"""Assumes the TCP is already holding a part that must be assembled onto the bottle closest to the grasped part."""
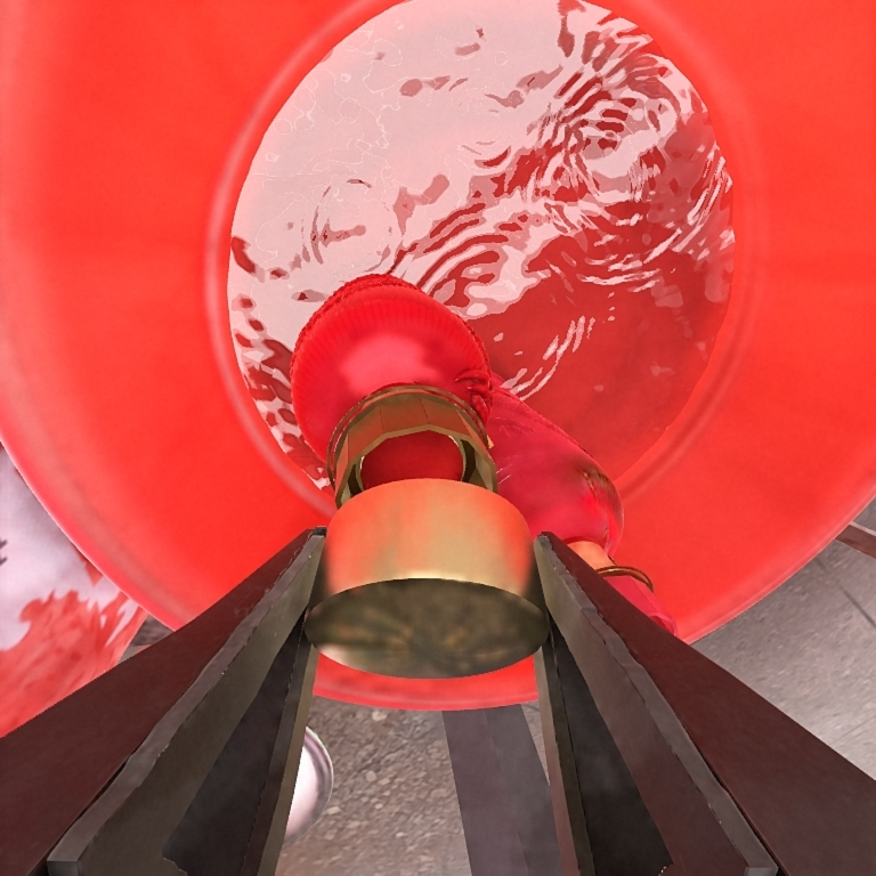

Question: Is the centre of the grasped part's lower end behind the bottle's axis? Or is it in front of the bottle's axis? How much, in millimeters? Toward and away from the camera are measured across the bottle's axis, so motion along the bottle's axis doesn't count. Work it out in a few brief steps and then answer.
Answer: Leading end at (429, 543), bottle at (420, 500)
Gap along the axis ≈ 10.3 mm
Pushed straight on, it lands at (422, 517)
Its miss has a component of 16.9 px away from the viewer
Scale that way ≈ 3.15 px/mm
Offset = 16.9 / 3.15 = 5.4 mm
So: behind, 5.4 mm

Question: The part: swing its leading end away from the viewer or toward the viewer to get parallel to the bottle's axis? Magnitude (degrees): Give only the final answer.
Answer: away, 15°

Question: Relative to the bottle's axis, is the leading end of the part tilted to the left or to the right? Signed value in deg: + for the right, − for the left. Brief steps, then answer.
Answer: Leading end at (429, 543)
20 mm back along its center line: (427, 628)
If it were straight, that would be at (445, 610)
The difference has a component of 22.2 px to the left
At about 5.04 px/mm, that's 22.2 / 5.04 = 4.4 mm
Its tail end leans asin(4.4 / 20) = 13° that way, so its leading end points to the right
So: 13
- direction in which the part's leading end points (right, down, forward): [0.00, -0.68, 0.73]
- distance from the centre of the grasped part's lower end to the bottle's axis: 5.4 mm
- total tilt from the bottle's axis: 19°
